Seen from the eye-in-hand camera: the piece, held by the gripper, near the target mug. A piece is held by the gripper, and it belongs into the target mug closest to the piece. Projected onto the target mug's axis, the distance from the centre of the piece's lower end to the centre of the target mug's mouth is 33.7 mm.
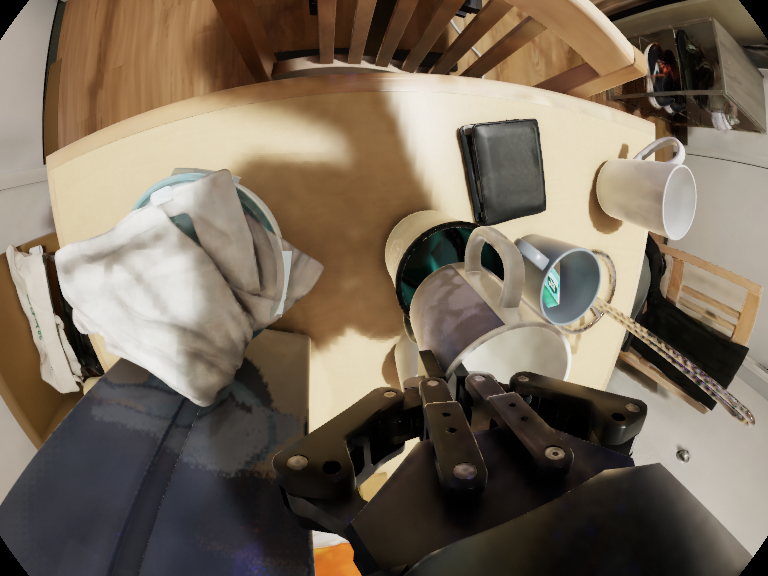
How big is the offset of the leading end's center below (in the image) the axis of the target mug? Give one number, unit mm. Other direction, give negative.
+8.5
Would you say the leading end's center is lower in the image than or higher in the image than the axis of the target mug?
Lower
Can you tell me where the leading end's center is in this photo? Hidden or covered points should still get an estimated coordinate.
(458, 309)
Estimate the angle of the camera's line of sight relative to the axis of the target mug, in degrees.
30°
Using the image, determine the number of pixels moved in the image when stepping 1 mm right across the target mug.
1.1
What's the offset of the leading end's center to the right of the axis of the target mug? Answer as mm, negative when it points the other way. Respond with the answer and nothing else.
-9.8
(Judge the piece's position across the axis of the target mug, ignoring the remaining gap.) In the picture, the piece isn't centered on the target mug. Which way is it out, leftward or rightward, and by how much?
Leftward, 9.8 mm
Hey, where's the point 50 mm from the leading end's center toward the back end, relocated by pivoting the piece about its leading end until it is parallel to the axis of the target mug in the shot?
(485, 343)
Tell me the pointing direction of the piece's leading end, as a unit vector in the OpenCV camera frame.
[-0.09, -0.38, 0.92]
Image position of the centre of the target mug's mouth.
(456, 281)
